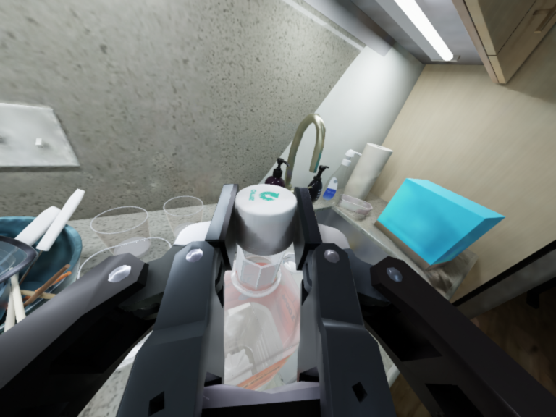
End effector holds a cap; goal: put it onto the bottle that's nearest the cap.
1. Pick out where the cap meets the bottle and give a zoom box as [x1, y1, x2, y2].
[180, 160, 300, 280]
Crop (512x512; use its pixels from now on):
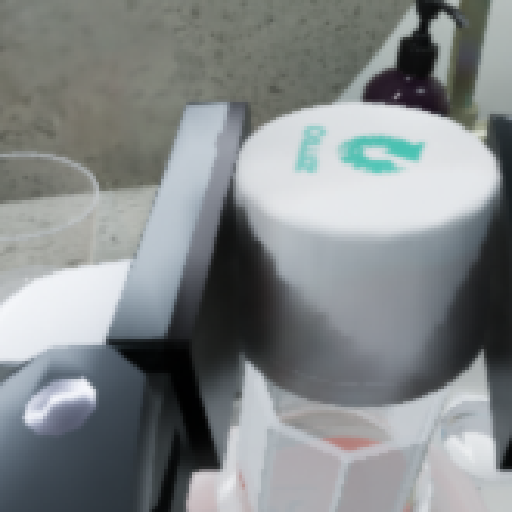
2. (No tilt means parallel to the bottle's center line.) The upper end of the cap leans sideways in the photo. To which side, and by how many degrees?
Left, 7.7°
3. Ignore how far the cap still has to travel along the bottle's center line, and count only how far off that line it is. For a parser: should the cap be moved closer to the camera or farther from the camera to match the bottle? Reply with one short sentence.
It should be moved closer to the camera.
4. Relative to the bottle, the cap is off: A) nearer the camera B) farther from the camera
B
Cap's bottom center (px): (363, 311)
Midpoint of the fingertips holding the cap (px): (368, 167)
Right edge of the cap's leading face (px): (489, 326)
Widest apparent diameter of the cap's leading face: 254 px
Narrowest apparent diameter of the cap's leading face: 172 px
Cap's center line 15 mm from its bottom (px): (368, 217)
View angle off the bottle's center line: 42.2 deg
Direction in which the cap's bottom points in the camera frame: [-0.08, 0.83, 0.56]
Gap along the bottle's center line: 8.5 mm
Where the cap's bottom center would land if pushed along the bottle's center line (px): (353, 355)
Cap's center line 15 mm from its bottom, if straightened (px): (385, 220)
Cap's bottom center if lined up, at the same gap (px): (362, 328)
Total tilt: 7.7 deg
